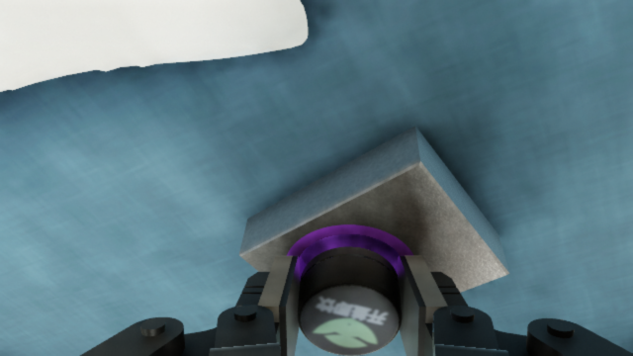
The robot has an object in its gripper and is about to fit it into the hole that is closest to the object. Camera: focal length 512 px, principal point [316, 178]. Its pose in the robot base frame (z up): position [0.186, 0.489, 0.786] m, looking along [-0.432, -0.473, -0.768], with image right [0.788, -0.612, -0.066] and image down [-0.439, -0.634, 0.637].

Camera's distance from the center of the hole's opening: 16.3 cm
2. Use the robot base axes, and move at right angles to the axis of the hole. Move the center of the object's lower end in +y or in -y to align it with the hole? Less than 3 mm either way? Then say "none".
none
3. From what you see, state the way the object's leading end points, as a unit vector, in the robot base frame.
[-0.10, -0.11, -0.99]
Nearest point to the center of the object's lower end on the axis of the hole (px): [350, 284]
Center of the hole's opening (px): [350, 271]
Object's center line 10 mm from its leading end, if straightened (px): [348, 312]
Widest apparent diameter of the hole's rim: 108 px
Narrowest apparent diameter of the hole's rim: 70 px
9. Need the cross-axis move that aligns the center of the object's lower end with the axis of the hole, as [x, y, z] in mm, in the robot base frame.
[0.2, -0.2, 0.0]
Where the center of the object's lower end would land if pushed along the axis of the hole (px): [349, 271]
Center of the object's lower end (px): [349, 284]
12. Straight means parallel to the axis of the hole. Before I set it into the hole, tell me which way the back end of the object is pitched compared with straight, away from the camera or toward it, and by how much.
Toward the camera by 9°
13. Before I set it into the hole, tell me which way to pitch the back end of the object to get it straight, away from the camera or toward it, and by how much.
Away from the camera by 9°
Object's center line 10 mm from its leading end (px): [349, 308]
